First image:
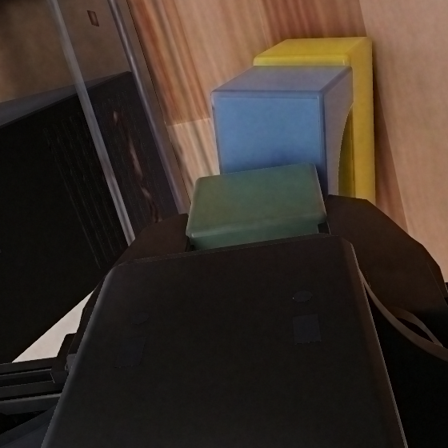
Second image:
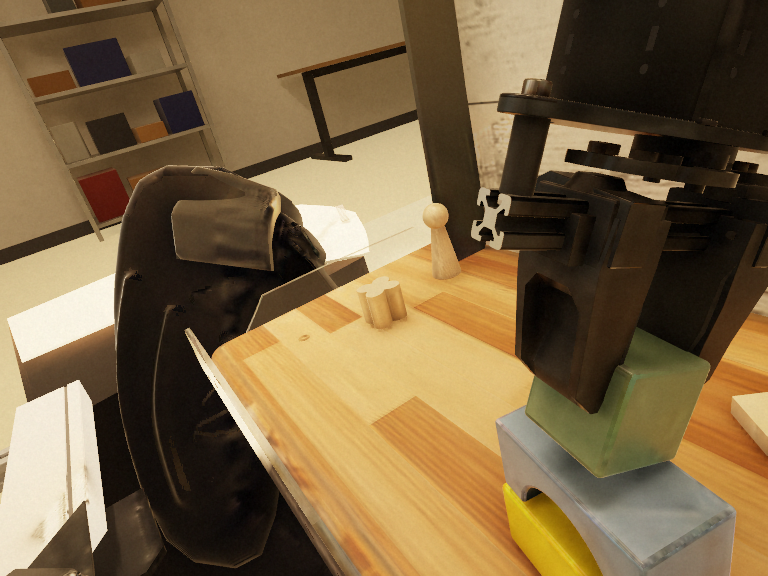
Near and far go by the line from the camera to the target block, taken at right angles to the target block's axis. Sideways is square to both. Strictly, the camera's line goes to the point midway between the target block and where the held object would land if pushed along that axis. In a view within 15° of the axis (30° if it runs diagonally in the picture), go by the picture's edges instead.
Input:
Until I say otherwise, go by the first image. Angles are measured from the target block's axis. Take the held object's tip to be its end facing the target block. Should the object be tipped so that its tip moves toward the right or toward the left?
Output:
Its tip should move toward the right.

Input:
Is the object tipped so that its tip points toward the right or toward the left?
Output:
Its tip points toward the left.

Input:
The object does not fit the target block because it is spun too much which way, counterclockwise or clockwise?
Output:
counterclockwise

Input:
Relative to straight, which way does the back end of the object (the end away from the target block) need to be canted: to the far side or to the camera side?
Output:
Far side

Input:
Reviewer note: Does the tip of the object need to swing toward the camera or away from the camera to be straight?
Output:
The tip needs to swing 13.5° toward the camera.

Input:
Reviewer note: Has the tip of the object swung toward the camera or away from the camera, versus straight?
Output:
The tip has swung 13.5° away from the camera.
